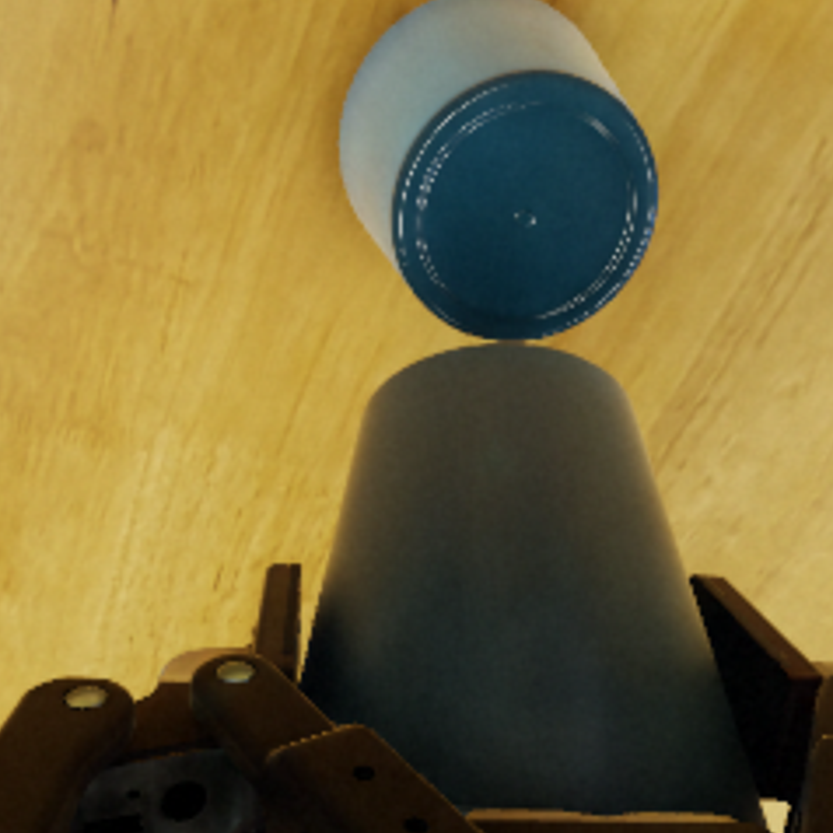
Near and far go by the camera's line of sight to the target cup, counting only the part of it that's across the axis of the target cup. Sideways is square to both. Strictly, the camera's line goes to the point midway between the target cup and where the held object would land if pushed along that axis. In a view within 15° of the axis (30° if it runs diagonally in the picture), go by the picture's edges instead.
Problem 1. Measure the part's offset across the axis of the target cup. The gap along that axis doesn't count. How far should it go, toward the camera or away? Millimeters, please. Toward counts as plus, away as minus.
+28.9 mm

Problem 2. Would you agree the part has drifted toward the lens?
No

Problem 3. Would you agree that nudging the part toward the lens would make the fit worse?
No

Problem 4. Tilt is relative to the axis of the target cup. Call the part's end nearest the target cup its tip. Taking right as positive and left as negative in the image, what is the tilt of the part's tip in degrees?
16°

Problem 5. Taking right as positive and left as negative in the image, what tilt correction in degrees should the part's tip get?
-16°

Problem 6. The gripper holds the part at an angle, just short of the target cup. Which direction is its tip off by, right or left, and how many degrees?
Right, 16 degrees

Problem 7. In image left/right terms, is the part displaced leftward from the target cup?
Yes

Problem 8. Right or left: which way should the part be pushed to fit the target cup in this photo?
It should be pushed to the right.

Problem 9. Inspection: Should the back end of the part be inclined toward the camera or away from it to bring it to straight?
The back end should be inclined 24° toward the camera.
